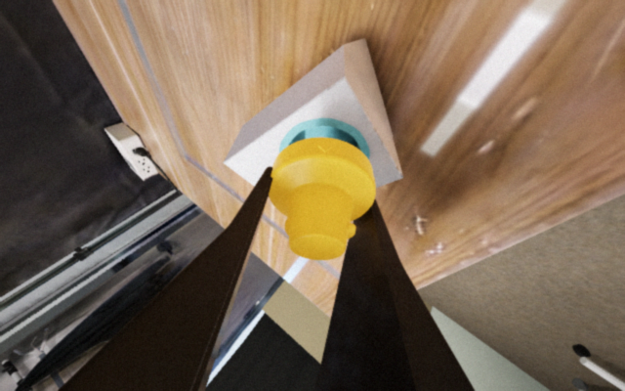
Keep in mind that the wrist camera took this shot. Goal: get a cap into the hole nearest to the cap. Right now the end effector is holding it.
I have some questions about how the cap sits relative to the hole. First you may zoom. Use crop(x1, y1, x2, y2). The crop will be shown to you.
crop(230, 10, 550, 330)
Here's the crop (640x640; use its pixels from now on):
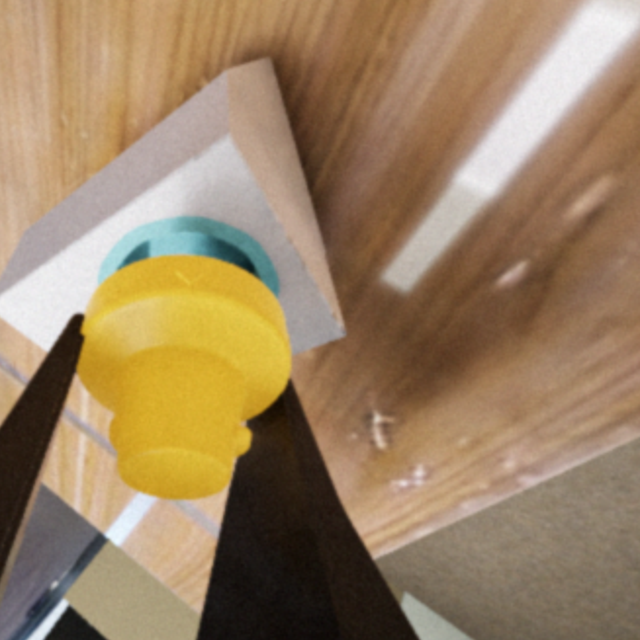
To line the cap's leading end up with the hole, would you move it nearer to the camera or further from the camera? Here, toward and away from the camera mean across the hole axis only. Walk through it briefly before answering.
Leading end at (182, 338), hole at (186, 298)
Gap along the axis ≈ 32.3 mm
Pushed straight in, it lands at (189, 246)
Its miss has a component of 51.7 px nearer to the camera
Scale that way ≈ 3.04 px/mm
Offset = 51.7 / 3.04 = 17.0 mm
So: Further
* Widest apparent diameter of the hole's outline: 150 px
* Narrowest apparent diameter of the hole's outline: 116 px
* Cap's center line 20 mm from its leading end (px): (177, 421)
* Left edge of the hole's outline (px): (112, 293)
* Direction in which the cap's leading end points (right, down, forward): [0.08, -0.77, 0.64]
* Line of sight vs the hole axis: 40 deg
